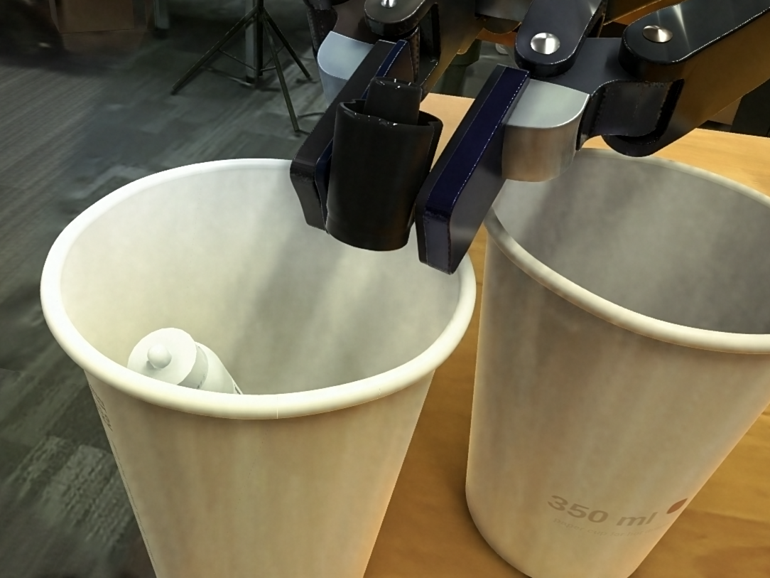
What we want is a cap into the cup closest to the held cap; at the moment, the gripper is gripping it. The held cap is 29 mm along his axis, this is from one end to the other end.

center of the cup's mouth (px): (268, 249)
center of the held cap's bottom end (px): (366, 234)
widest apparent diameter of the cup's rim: 405 px
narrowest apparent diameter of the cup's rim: 230 px
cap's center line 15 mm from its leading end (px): (381, 158)
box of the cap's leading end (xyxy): [325, 218, 407, 252]
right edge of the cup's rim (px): (464, 260)
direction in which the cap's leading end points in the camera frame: [-0.18, 0.91, 0.36]
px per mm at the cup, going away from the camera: 2.6
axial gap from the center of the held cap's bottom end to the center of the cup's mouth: 13.3 mm
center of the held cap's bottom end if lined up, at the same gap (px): (269, 194)
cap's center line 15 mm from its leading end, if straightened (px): (374, 162)
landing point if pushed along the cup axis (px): (360, 292)

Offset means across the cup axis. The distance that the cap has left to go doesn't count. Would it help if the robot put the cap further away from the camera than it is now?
Yes

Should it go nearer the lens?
No

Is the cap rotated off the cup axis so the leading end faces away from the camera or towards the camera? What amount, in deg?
10° towards

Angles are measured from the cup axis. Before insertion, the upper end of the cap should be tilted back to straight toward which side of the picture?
Left

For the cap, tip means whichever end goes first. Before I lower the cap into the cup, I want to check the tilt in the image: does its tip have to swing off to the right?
Yes
